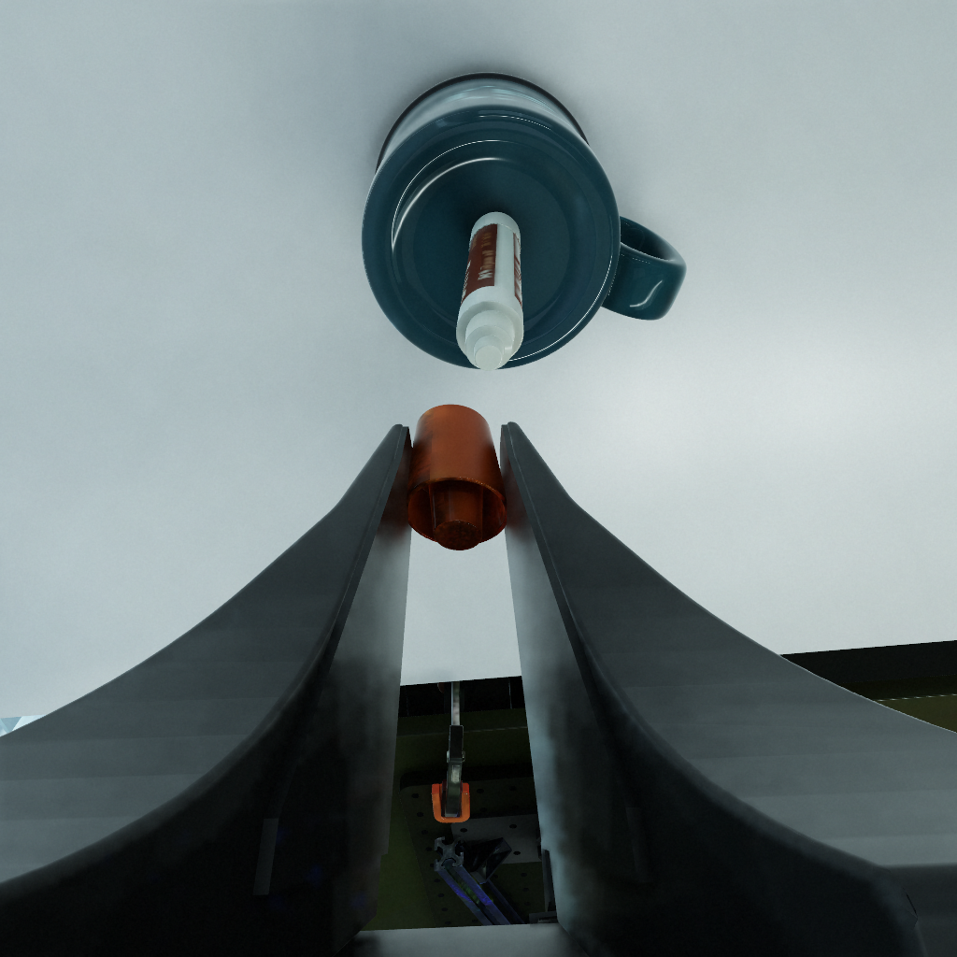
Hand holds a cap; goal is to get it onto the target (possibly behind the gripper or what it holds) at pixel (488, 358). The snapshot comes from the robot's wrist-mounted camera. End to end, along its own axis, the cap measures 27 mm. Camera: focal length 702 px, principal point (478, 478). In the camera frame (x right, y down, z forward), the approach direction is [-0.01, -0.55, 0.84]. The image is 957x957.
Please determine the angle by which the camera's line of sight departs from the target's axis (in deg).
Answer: 24
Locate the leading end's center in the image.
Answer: (453, 431)
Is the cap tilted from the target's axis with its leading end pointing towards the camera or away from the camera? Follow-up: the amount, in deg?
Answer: 13 deg towards
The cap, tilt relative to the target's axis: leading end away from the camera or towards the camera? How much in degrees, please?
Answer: 13 deg towards
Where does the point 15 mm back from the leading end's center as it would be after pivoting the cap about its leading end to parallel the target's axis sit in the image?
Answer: (452, 472)
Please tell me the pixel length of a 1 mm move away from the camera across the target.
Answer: 4.0
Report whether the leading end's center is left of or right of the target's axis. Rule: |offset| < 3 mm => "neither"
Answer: left
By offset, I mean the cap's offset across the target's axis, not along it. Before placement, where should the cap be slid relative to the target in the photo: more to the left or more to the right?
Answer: It should be slid more to the right.
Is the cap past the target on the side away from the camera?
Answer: Yes
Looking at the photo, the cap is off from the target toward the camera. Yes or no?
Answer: No
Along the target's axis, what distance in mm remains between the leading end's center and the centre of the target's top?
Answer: 31.2 mm
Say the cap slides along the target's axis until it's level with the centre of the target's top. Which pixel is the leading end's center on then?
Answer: (455, 365)
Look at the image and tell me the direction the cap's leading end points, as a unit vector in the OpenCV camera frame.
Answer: [0.00, -0.73, 0.69]
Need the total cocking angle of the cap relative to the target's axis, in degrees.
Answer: 13
